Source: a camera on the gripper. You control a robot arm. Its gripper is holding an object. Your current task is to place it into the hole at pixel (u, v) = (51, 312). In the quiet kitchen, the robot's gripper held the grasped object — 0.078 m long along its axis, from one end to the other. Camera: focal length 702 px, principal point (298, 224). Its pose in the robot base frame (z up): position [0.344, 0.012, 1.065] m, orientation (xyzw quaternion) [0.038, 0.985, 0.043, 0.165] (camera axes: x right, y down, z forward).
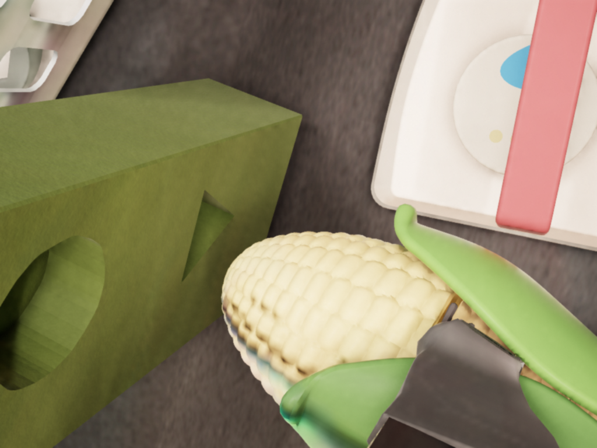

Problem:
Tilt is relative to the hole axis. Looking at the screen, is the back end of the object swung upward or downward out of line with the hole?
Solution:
downward
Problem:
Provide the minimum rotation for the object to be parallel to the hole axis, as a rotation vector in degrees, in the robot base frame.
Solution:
[-2, -3, 2]
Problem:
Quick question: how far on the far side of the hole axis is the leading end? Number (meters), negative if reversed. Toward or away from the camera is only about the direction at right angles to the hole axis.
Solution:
+0.014
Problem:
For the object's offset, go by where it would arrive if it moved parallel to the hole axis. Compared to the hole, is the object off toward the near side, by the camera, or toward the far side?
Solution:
Toward the far side, 14 mm.
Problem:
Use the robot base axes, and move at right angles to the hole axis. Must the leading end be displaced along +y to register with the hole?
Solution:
Yes
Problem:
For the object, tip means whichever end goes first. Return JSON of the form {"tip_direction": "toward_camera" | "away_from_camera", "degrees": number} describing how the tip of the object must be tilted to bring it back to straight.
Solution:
{"tip_direction": "toward_camera", "degrees": 3}
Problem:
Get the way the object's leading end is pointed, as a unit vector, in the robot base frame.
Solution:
[0.88, -0.47, -0.07]
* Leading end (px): (231, 270)
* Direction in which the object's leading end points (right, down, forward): [-0.85, -0.42, 0.32]
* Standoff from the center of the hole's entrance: 0.022 m
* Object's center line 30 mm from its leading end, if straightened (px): (371, 336)
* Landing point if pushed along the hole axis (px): (138, 226)
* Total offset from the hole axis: 0.026 m
